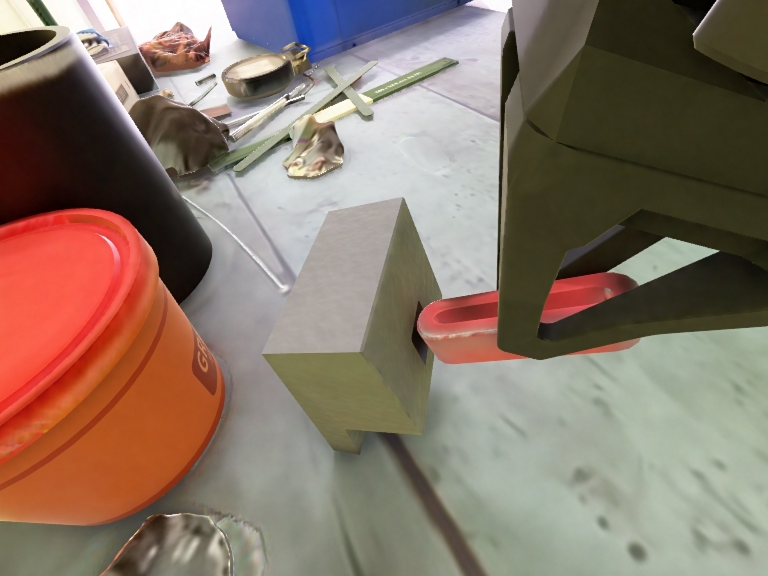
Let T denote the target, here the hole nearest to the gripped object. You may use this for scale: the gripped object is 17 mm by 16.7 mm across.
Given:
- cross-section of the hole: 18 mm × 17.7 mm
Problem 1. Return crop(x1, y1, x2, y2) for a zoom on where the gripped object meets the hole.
crop(340, 190, 610, 460)
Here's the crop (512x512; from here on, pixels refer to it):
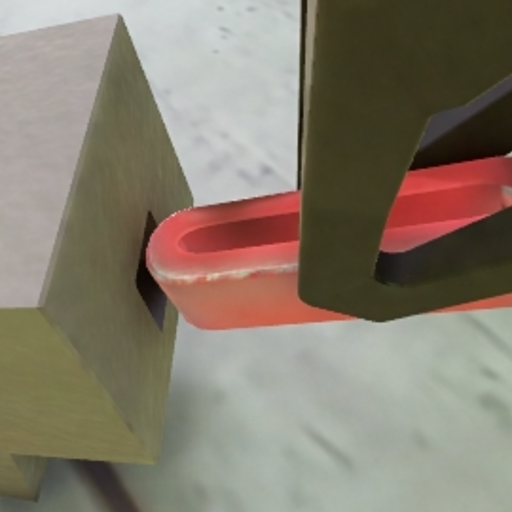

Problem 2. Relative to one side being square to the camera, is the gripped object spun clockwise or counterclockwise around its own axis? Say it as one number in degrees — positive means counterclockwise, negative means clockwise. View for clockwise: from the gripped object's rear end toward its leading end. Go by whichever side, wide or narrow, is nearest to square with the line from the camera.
-35
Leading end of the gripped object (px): [161, 272]
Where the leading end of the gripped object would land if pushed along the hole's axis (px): [148, 273]
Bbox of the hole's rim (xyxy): [134, 207, 172, 333]
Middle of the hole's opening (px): [155, 270]

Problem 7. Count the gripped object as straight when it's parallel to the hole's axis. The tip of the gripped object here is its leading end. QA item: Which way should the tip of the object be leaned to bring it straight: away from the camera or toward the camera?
The tip should be leaned 5° toward the camera.

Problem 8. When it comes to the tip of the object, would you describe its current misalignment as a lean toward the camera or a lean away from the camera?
Away
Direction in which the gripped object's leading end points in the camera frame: [-0.87, 0.17, 0.47]

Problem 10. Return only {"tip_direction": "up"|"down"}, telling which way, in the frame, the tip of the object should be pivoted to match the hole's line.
{"tip_direction": "up"}

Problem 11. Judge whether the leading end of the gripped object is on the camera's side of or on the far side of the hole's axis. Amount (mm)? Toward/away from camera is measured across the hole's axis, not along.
Camera's side, 4 mm

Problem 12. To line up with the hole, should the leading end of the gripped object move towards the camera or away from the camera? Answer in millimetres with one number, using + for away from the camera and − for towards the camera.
+4

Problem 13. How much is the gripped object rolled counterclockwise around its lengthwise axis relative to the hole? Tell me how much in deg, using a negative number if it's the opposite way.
+1
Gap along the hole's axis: 3 mm
